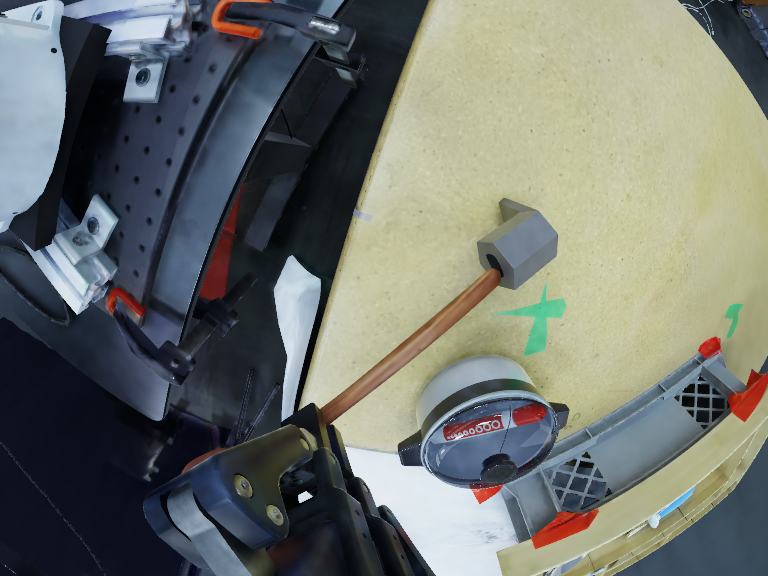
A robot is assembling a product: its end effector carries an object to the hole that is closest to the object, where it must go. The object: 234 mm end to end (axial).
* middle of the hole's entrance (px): (495, 266)
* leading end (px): (498, 272)
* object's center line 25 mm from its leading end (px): (471, 296)
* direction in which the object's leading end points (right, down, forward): [0.77, -0.58, 0.27]
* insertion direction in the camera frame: [0.82, -0.55, 0.14]
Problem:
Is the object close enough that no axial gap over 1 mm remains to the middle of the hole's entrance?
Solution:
yes
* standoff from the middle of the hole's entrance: 1 mm
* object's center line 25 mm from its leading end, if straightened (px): (468, 295)
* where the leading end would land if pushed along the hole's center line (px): (499, 271)
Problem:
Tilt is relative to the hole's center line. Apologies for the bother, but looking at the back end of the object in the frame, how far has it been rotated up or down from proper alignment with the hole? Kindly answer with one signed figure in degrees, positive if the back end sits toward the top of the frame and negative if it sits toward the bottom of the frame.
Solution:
-4.5°
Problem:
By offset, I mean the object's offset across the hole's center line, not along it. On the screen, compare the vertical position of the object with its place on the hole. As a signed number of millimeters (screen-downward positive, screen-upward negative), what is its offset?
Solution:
+4 mm
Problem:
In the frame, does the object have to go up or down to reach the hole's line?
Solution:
It has to go up in the frame.
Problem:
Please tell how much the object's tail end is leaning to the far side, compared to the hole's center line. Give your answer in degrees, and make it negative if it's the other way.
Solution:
-7.1
